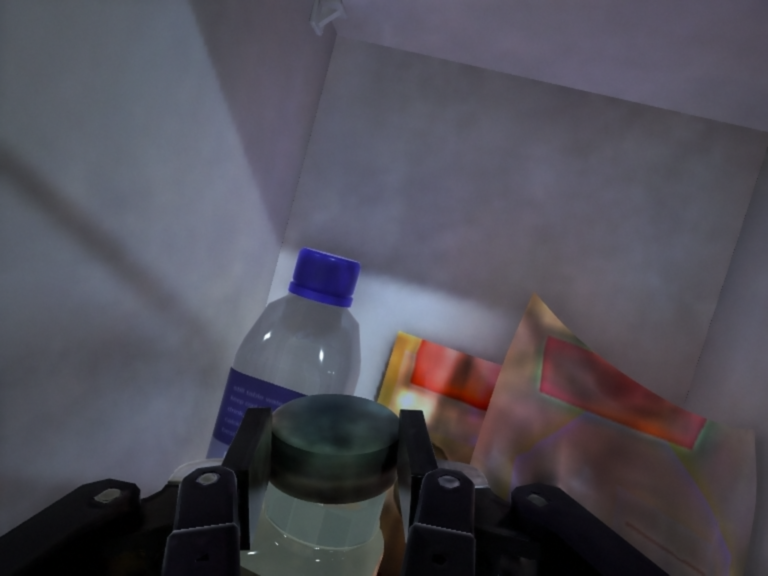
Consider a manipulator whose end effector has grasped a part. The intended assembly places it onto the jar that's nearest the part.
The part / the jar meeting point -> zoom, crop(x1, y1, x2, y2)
crop(200, 356, 420, 576)
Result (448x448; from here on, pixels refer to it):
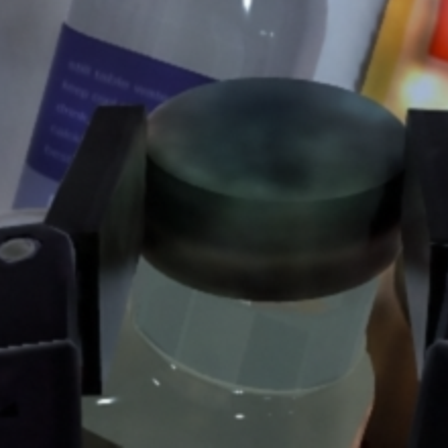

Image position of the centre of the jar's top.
(264, 250)

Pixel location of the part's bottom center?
(270, 220)

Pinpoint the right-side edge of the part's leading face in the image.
(408, 236)

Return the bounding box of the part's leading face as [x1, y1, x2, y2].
[130, 157, 405, 302]

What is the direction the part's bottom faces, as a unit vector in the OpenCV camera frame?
[-0.10, 0.98, 0.16]

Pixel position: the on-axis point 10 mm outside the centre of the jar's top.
(280, 194)

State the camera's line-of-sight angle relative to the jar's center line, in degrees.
65 degrees

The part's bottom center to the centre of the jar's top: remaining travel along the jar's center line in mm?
6.2 mm

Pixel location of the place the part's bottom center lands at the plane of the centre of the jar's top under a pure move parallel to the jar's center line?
(260, 256)

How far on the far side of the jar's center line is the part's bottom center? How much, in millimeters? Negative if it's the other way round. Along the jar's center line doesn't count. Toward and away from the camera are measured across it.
-2.3

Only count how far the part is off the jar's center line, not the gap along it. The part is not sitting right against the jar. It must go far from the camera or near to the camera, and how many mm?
Far from the camera, by 2.3 mm.

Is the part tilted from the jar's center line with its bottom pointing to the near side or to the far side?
Far side

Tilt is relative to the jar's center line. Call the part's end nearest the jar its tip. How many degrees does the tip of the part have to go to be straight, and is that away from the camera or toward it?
6°, toward the camera

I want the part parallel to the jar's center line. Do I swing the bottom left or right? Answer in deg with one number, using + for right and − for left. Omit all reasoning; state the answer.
-10

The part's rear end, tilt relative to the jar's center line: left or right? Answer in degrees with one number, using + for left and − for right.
10
